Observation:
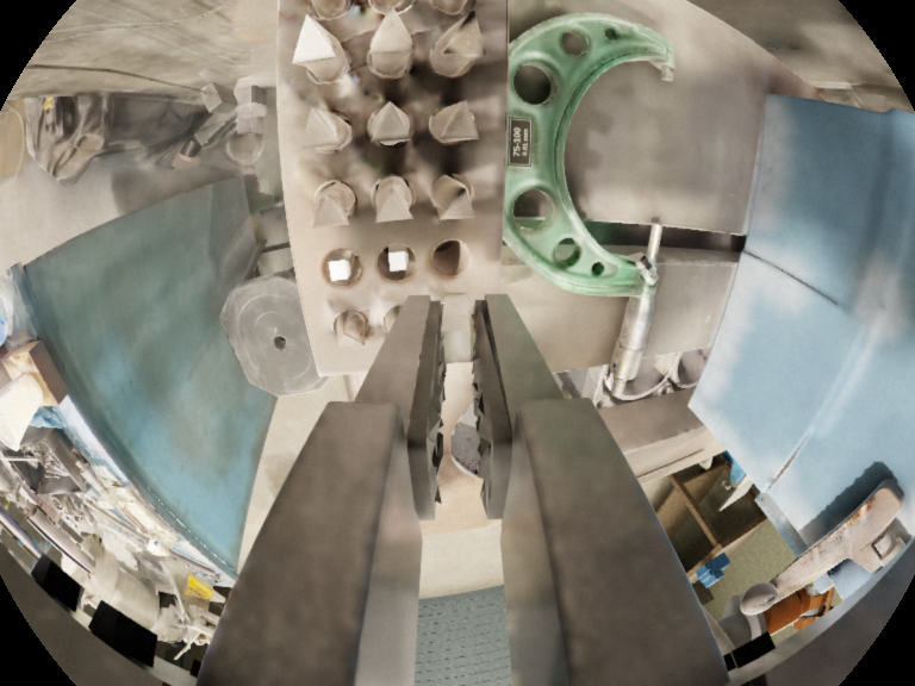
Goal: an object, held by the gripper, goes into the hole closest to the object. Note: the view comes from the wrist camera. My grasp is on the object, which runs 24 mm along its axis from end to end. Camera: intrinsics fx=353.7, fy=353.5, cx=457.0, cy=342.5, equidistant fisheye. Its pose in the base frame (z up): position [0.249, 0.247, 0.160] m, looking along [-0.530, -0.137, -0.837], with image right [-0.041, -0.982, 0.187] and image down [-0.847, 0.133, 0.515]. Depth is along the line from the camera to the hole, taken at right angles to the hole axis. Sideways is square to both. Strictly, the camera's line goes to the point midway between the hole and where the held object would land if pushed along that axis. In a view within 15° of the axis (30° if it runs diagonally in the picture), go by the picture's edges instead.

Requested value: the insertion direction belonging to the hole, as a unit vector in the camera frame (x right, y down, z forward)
[-0.19, -0.51, 0.84]

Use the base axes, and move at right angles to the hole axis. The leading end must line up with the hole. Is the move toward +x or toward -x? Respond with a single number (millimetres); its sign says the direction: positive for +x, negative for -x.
2

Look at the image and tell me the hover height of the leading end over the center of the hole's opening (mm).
29 mm

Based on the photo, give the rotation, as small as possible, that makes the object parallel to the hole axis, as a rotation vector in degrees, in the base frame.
[10, -8, 0]

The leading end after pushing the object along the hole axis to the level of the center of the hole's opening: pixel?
[440, 265]

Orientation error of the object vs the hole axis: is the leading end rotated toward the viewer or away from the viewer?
away

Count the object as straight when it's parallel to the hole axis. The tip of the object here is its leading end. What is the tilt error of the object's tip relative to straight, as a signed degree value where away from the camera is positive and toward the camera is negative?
+11°

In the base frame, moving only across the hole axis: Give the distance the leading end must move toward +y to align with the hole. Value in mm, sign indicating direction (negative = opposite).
-4

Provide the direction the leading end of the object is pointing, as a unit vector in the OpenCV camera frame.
[0.00, -0.41, 0.91]

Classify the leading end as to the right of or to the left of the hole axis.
left

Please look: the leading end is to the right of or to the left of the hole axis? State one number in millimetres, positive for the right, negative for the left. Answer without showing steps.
-4

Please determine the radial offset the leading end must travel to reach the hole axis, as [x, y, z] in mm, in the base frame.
[1.6, -3.7, 0.0]

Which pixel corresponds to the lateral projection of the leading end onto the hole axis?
[473, 297]

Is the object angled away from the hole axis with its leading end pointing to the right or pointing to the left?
right

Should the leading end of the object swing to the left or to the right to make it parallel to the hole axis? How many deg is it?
left, 6°

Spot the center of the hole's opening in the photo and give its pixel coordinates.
[451, 259]

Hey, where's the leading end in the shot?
[458, 304]
